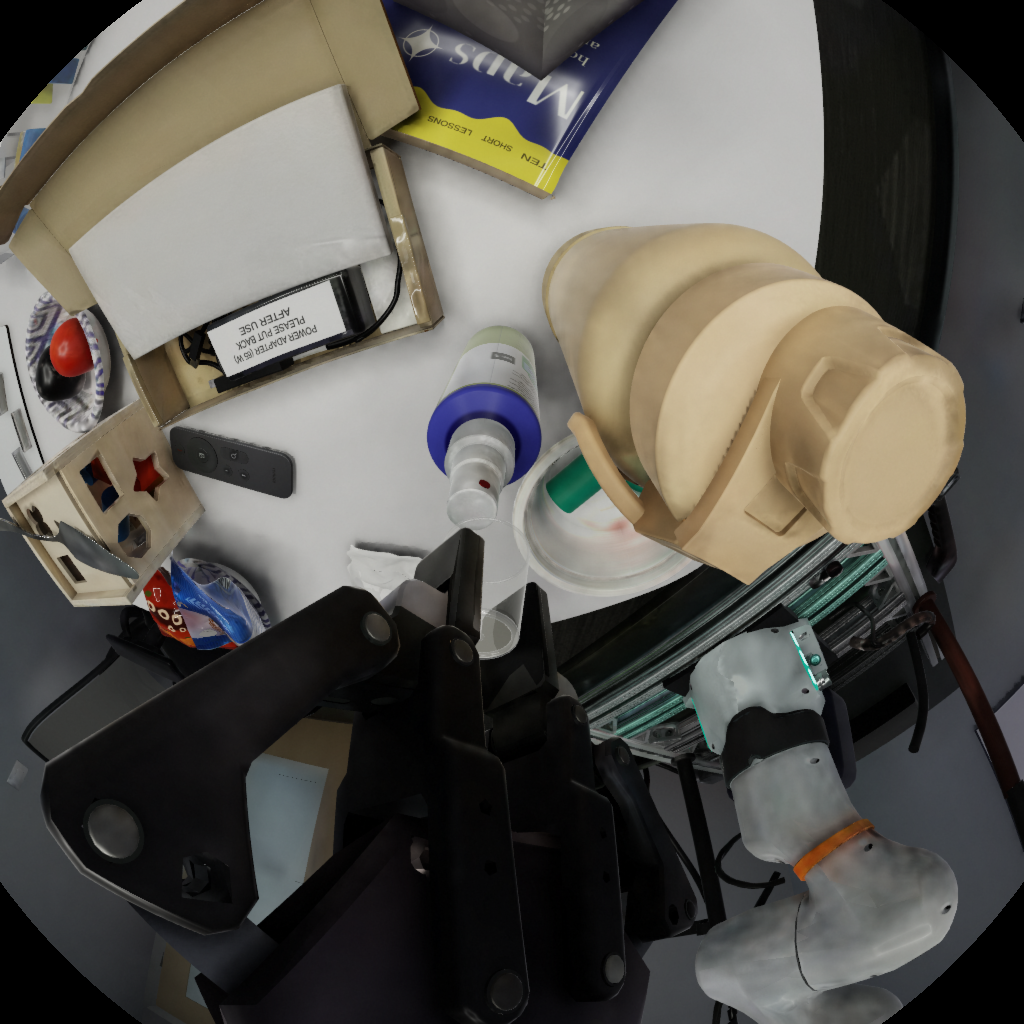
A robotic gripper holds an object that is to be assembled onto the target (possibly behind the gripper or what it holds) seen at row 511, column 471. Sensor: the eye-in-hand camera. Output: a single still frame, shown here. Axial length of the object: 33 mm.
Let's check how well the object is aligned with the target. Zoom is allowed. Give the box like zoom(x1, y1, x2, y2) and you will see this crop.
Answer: zoom(420, 400, 610, 590)
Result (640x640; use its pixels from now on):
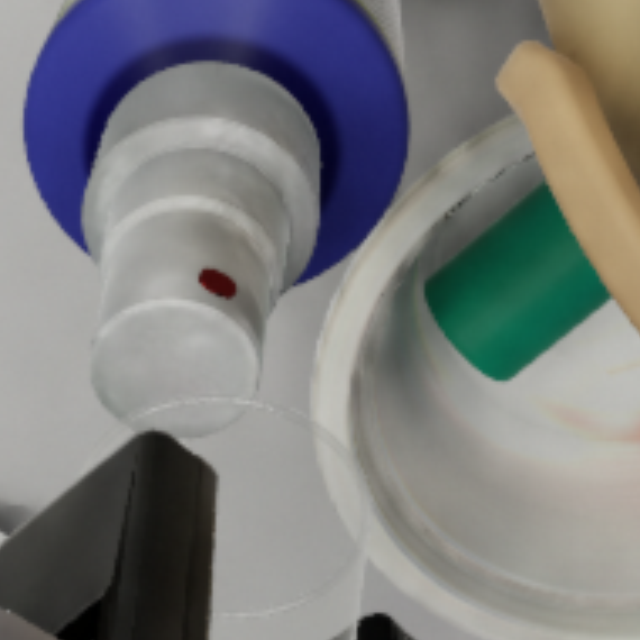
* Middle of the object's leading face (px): [222, 510]
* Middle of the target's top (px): [173, 374]
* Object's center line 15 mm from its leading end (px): [211, 628]
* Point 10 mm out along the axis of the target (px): [163, 435]
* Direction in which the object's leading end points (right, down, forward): [0.02, -0.59, 0.80]
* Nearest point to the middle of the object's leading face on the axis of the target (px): [155, 485]
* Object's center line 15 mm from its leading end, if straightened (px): [211, 626]
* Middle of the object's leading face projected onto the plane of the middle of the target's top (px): [233, 398]
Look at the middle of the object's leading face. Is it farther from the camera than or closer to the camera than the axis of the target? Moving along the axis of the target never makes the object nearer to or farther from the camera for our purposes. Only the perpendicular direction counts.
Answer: Farther
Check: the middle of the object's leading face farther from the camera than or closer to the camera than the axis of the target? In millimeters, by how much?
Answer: Farther, 2.0 mm
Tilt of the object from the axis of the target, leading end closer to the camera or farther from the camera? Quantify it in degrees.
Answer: Closer, 1.1°
